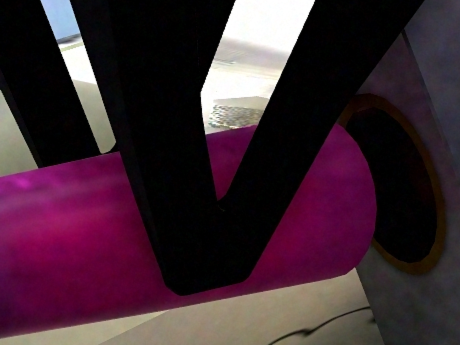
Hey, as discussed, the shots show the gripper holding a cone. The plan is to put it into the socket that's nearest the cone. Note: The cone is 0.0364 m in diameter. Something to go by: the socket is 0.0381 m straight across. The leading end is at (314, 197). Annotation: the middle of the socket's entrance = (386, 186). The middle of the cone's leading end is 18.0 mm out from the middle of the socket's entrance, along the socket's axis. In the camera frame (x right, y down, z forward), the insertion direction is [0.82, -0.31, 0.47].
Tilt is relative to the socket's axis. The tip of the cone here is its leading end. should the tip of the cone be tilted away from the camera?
no

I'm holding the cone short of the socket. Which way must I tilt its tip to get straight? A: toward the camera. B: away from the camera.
A
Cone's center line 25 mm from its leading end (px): (220, 215)
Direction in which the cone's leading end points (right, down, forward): [0.66, -0.14, 0.74]
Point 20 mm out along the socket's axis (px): (311, 213)
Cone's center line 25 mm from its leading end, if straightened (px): (207, 235)
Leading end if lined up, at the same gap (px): (319, 210)
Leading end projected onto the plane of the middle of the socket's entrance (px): (381, 173)
